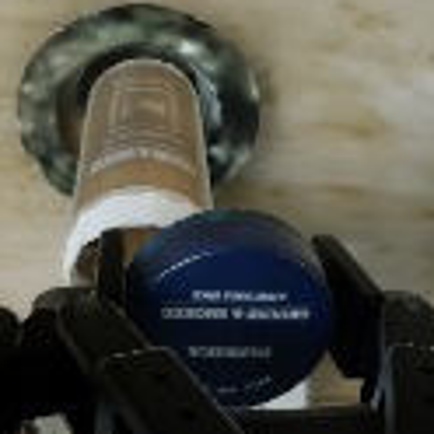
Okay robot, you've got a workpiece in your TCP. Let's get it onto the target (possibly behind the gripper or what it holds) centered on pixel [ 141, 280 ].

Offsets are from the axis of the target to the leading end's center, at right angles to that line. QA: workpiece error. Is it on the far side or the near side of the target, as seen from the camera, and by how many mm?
Near side, 14 mm

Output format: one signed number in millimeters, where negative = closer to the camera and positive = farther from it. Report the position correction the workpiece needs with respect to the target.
14

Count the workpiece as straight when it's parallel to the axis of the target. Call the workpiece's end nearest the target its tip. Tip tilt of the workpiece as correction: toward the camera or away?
As correction, the tip should be tilted 10° toward the camera.

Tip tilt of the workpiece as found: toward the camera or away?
As found, the tip is tilted 10° away from the camera.

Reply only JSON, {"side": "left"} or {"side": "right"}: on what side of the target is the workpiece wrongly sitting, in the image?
{"side": "right"}

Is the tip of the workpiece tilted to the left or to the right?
The tip is tilted to the left.
